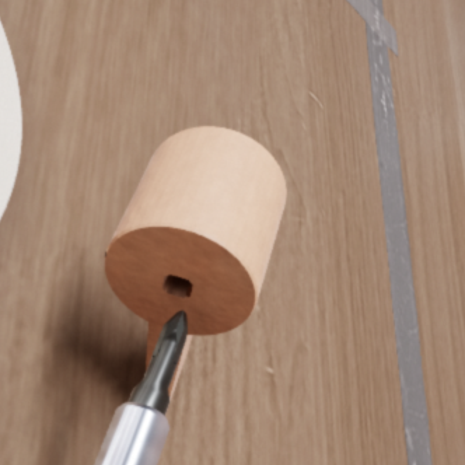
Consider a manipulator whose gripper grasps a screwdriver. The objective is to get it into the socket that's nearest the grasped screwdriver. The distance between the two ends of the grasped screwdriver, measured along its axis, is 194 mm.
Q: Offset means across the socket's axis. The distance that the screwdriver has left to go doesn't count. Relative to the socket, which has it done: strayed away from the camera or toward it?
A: toward
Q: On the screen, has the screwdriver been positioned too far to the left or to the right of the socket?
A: It has been positioned too far to the right.
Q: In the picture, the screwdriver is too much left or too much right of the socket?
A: Too much right
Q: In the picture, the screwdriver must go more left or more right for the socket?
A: More left
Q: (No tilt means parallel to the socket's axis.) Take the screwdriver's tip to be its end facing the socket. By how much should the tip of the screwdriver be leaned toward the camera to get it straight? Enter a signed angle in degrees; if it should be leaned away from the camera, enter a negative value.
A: -3.9°
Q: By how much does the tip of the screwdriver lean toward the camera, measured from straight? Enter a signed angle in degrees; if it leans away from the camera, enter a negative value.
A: 3.9°
